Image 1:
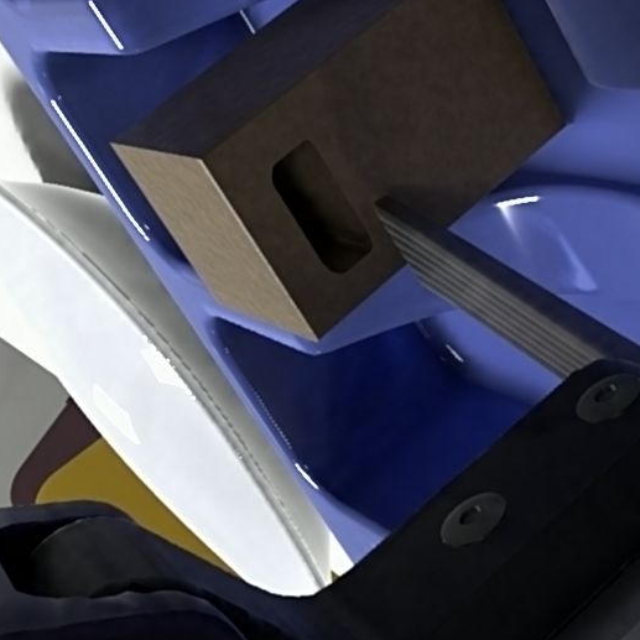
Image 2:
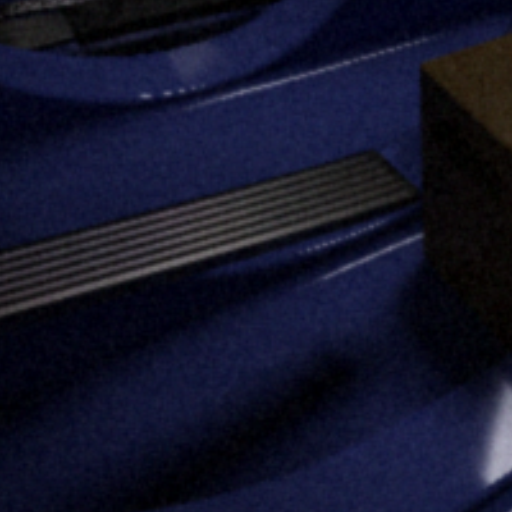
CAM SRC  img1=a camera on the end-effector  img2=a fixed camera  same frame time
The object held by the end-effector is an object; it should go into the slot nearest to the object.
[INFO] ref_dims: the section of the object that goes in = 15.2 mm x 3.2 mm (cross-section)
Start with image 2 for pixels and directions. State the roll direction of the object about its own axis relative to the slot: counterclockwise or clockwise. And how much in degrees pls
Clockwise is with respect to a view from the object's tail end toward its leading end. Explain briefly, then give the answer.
Across its leading end, its midline runs from (376, 151) to (425, 196)
Matched to the slot, that would run from (376, 151) to (425, 196)
So it's rolled about 0°
Answer: 0°
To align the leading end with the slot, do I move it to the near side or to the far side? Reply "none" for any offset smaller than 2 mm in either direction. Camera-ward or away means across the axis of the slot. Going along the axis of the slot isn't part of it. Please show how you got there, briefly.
Image 2: leading end at (400, 173), slot at (467, 160)
Image 1: leading end at (402, 239), slot at (321, 210)
Let g be the gap along the axis, d the offset away from image 2's camera, and s the offset downward in image 2
s ≈ -2.7 mm
In image 2 it looks 12.6 mm out along the axis: 0.9 g + 0.44 d = 12.6
In image 1 it looks 12.4 mm out along the axis: 0.49 g + 0.87 d - 0.1 s = 12.4
Solving: g = 9.9 mm, d = 8.4 mm
Answer: Near side
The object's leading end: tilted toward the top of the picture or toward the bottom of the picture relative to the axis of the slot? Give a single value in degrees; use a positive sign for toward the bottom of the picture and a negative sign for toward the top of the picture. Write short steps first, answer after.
Leading end at (400, 173)
50 mm back along its center line: (101, 261)
If it were straight, that would be at (105, 297)
The difference has a component of 32.6 px toward the top of the picture
At about 7.06 px/mm, that's 32.6 / 7.06 = 4.6 mm
Its tail end leans asin(4.6 / 50) = 5° that way, so its leading end points toward the bottom of the picture
Answer: +5
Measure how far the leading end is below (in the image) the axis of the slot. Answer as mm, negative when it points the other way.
-2.7
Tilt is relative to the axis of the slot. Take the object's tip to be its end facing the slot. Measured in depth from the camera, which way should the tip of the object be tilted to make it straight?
Toward the camera
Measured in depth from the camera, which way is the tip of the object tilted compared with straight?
Away from the camera
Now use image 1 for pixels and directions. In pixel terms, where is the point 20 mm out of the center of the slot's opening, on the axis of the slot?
(391, 225)
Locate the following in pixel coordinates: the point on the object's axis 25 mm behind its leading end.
(462, 278)
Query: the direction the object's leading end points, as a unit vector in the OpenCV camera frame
[-0.24, -0.18, 0.96]
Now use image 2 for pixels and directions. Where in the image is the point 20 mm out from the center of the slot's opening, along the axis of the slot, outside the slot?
(371, 201)
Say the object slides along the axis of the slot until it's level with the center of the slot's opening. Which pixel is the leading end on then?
(444, 154)
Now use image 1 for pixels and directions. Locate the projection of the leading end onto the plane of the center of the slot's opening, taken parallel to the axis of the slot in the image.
(368, 231)
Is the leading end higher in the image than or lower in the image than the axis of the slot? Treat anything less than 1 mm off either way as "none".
Lower
